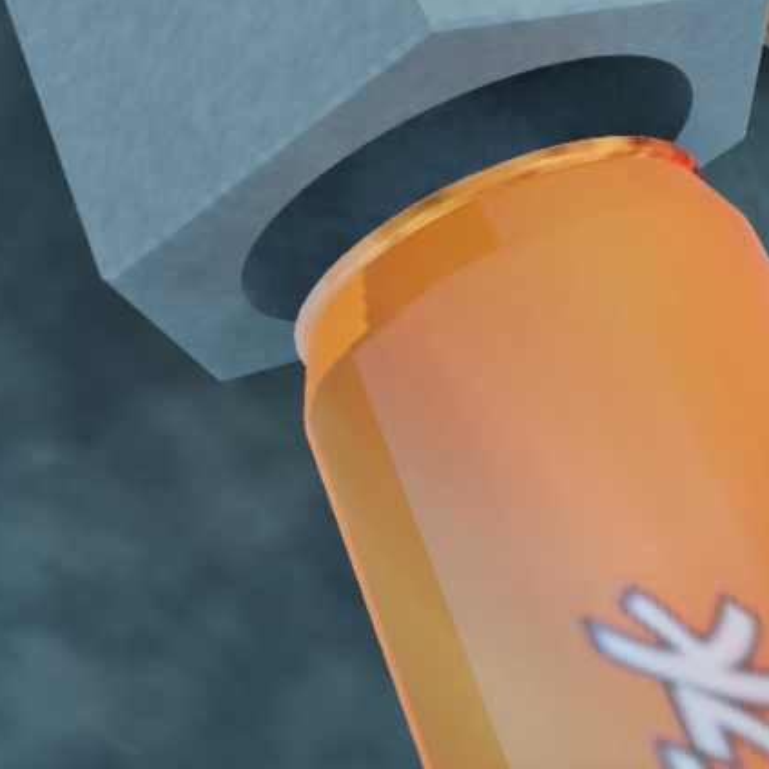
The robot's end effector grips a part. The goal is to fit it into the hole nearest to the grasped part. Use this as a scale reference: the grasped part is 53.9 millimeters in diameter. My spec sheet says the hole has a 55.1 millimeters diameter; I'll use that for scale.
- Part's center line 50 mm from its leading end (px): (696, 688)
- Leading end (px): (504, 261)

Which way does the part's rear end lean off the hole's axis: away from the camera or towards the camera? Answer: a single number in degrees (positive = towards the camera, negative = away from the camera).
4.1
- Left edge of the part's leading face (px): (302, 356)
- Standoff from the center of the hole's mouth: 6.4 mm
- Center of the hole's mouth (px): (478, 198)
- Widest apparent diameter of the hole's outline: 494 px
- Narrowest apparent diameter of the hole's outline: 176 px

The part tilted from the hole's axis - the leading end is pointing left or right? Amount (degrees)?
Right, 1.2 degrees

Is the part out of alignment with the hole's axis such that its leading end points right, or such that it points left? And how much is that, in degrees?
Right, 1.2 degrees
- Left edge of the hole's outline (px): (253, 307)

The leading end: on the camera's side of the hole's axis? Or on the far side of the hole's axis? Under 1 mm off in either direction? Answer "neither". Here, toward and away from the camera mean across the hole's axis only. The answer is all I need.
Far side
